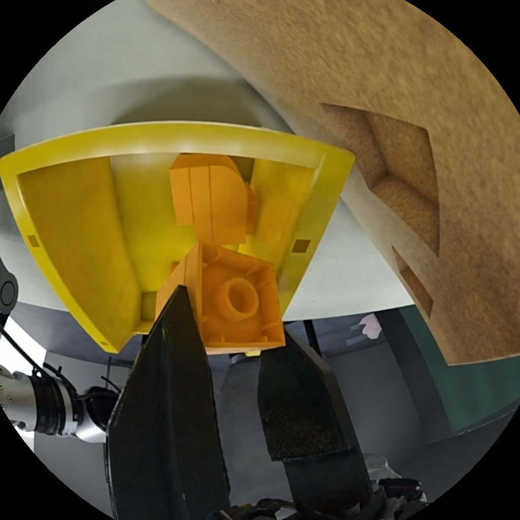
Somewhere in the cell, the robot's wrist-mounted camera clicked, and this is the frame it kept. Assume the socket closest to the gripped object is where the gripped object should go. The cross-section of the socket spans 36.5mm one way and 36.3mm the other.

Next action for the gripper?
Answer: Tilt the gripped object's rear end 5° down in the image and 16° toward the camera, pivoting on its leading end. Turn it 9° counterclockwise, as seen from its rear end. Shift the gripped object 3.7 mm up in the image. Then push it straight in.

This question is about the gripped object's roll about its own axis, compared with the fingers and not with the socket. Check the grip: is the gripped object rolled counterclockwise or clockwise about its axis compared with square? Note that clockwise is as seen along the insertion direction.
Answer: Clockwise

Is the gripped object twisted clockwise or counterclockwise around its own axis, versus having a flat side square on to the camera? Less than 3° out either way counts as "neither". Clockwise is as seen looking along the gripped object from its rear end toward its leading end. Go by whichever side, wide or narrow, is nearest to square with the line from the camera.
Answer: Counterclockwise

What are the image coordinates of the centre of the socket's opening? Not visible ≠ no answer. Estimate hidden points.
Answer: [385, 172]

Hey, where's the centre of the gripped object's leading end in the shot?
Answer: [244, 296]

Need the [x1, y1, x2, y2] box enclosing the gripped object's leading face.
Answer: [197, 238, 286, 347]

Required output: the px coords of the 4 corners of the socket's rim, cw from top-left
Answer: [317, 102], [427, 129], [438, 258], [368, 189]

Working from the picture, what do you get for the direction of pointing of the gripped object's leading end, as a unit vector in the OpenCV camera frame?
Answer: [0.65, -0.43, -0.63]

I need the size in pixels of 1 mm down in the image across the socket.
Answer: 4.1

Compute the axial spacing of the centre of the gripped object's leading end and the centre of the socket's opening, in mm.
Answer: 51.0 mm

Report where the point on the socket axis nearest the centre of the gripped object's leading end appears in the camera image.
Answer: [235, 286]

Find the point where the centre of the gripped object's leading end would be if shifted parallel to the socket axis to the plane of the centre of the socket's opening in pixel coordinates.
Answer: [393, 185]

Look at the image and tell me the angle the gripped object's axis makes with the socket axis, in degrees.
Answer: 17°
